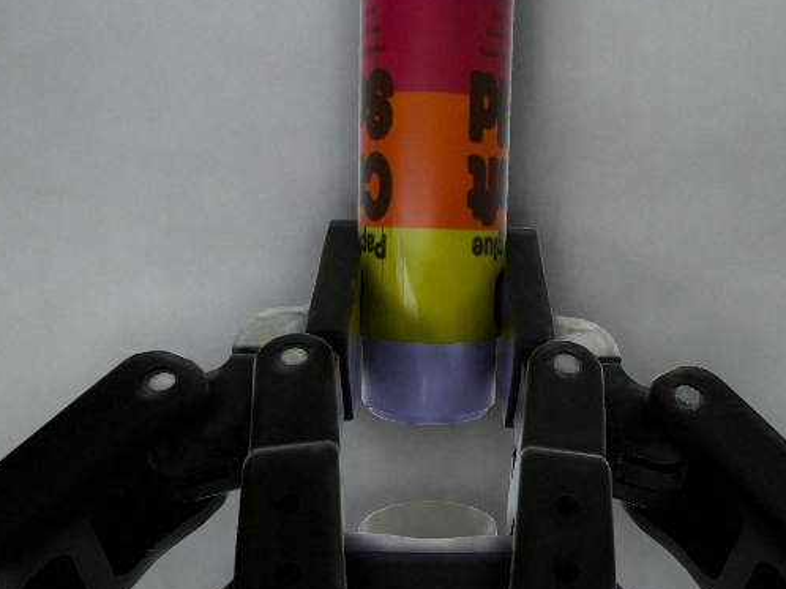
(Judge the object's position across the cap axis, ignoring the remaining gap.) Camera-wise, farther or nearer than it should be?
Nearer
